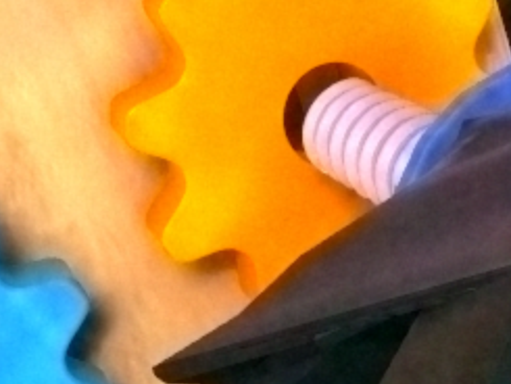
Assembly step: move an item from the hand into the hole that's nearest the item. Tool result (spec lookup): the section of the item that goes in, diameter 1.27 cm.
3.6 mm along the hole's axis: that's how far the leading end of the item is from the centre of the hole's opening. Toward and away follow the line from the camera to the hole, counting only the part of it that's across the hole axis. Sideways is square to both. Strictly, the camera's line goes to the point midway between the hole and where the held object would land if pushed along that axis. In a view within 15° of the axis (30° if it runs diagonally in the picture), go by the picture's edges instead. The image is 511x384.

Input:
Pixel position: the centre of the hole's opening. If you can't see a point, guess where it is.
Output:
[334, 114]
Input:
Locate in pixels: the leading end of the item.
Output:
[342, 119]
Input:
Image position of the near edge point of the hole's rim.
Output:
[291, 90]
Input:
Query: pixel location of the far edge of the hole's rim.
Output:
[376, 138]
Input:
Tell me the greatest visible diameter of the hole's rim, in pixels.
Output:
107
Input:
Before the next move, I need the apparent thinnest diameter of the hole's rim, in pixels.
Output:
96
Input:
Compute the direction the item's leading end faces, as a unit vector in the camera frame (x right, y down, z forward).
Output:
[-0.44, -0.10, 0.89]
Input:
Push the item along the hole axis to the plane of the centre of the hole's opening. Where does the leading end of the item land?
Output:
[332, 114]
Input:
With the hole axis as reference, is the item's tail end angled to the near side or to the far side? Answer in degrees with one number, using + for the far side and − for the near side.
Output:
5
